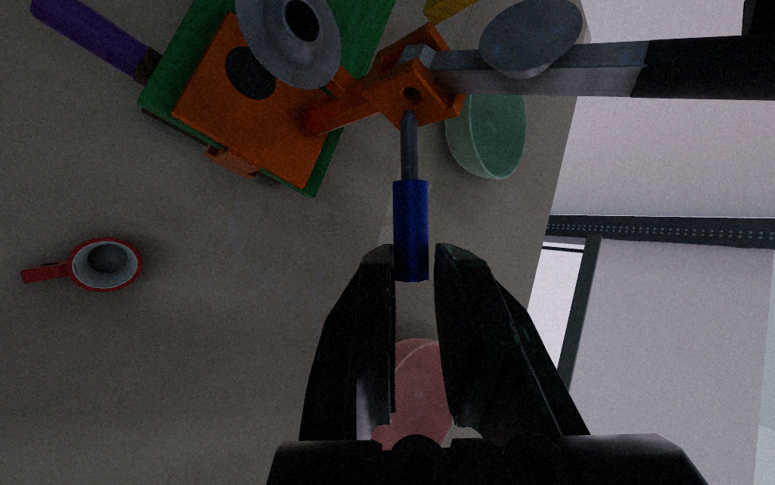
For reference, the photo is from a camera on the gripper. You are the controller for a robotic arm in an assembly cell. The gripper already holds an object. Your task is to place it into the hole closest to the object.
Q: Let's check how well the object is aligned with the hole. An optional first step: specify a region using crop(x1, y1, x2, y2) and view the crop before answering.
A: crop(330, 70, 460, 200)
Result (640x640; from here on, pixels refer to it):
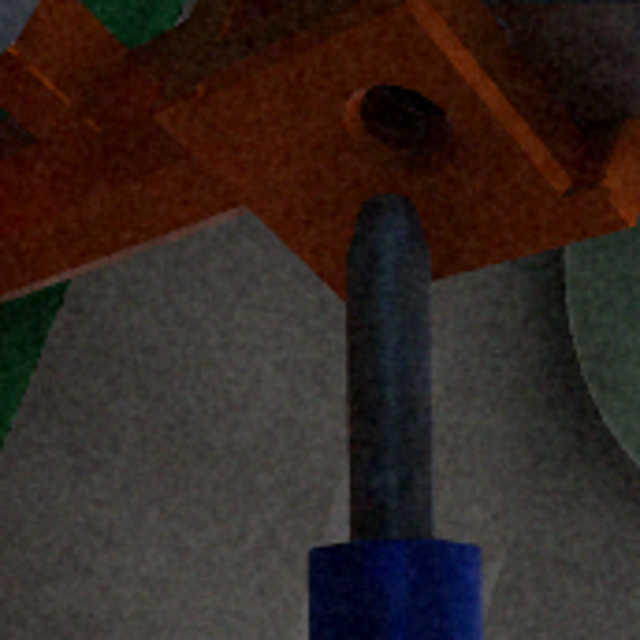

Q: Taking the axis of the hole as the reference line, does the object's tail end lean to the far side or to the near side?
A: far side

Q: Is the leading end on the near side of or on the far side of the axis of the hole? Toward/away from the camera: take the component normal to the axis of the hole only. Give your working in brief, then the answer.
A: Leading end at (387, 201), hole at (401, 129)
Gap along the axis ≈ 3.0 mm
Pushed straight in, it lands at (400, 165)
Its miss has a component of 33.8 px to the far side
Scale that way ≈ 9.31 px/mm
Offset = 33.8 / 9.31 = 3.6 mm
Answer: far side

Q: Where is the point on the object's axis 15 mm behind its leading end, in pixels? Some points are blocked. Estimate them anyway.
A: (390, 418)

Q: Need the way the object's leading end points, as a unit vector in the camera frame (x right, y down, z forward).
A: [-0.02, -1.00, -0.04]

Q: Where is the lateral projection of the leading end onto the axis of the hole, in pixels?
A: (387, 166)

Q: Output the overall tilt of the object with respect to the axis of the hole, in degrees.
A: 24
